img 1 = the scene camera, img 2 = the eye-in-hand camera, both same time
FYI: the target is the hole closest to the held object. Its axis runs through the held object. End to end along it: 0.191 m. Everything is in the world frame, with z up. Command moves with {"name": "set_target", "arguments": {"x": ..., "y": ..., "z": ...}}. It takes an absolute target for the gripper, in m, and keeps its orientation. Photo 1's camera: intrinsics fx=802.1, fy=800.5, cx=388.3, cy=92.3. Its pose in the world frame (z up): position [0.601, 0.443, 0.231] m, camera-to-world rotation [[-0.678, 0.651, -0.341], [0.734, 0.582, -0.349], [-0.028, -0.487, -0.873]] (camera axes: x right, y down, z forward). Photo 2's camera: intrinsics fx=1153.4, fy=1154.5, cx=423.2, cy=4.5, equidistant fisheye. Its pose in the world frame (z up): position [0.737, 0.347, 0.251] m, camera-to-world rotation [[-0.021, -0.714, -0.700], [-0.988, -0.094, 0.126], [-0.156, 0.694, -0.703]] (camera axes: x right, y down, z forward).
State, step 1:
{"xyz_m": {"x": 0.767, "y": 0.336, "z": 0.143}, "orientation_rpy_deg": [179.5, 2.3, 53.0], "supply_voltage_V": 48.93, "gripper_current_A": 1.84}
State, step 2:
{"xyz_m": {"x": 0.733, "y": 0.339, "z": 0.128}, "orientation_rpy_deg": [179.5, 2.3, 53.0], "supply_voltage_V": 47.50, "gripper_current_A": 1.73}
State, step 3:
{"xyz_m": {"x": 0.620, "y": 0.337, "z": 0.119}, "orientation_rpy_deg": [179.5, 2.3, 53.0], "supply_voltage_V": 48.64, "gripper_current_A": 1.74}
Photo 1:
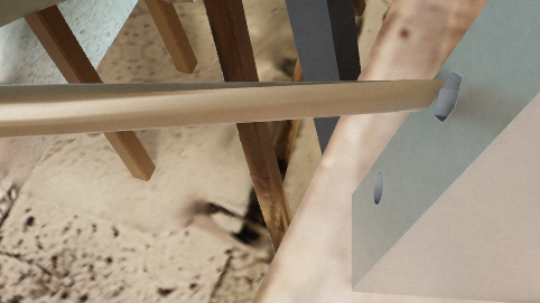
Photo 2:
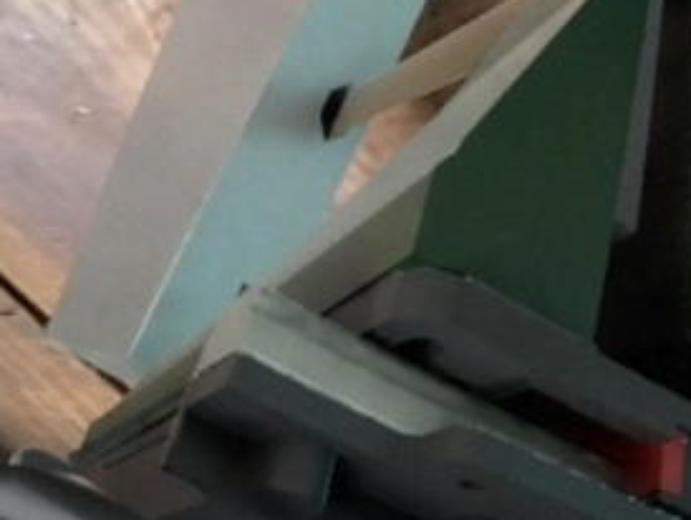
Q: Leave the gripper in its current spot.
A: {"name": "set_target", "arguments": {"x": 0.620, "y": 0.337, "z": 0.119}}
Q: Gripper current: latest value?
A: 1.74 A
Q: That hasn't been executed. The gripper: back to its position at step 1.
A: {"name": "set_target", "arguments": {"x": 0.767, "y": 0.336, "z": 0.143}}
